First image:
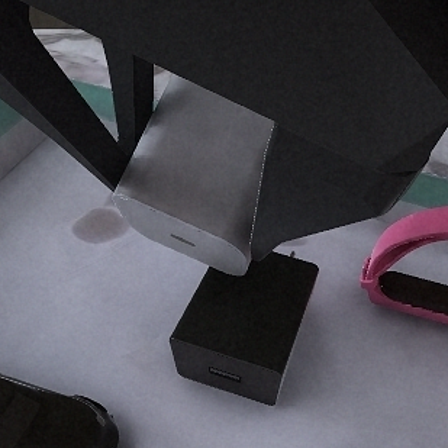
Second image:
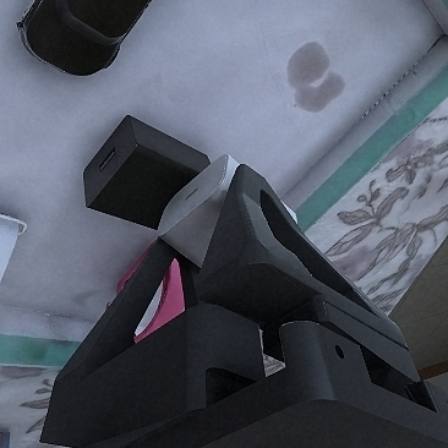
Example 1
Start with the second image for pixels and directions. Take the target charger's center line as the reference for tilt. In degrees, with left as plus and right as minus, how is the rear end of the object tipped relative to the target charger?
+20.9°
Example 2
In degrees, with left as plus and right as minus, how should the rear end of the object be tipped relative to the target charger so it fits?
-20.9°
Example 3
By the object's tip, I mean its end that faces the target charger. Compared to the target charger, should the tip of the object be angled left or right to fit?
Left.
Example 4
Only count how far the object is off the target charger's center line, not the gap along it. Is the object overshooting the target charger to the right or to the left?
right
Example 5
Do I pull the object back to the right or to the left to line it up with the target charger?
left
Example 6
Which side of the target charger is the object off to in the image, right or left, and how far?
Right, 30.9 mm
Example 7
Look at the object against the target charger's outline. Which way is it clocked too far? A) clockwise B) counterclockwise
A
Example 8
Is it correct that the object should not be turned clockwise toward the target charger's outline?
Yes
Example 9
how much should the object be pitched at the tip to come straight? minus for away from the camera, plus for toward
+13.9°
